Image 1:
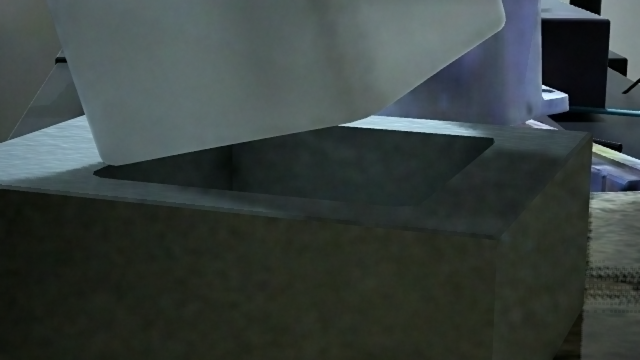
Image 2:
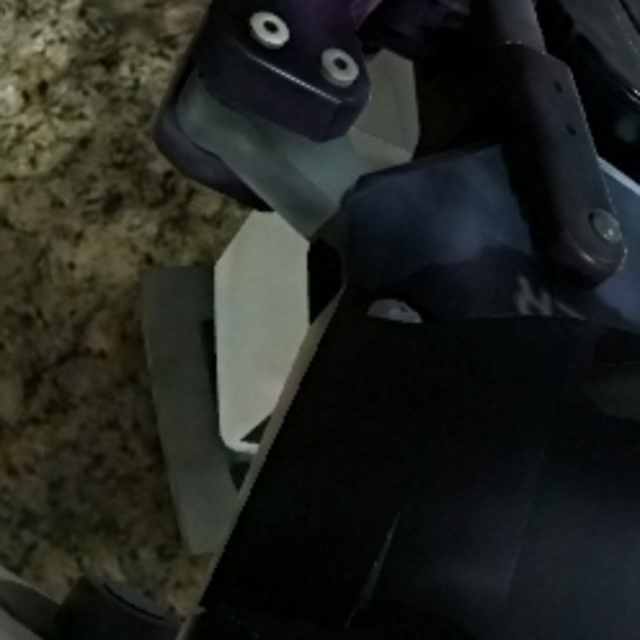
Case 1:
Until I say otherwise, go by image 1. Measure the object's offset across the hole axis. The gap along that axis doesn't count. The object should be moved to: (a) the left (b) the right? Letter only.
a
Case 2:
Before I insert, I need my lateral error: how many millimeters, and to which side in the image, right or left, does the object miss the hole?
1 mm, right
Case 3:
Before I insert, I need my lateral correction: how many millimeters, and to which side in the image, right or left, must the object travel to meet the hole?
1 mm, left
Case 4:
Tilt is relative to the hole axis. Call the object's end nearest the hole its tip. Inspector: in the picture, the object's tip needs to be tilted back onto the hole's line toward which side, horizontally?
Left
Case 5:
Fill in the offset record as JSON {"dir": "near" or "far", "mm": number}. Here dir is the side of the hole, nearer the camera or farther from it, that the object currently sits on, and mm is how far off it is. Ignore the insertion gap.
{"dir": "near", "mm": 4}
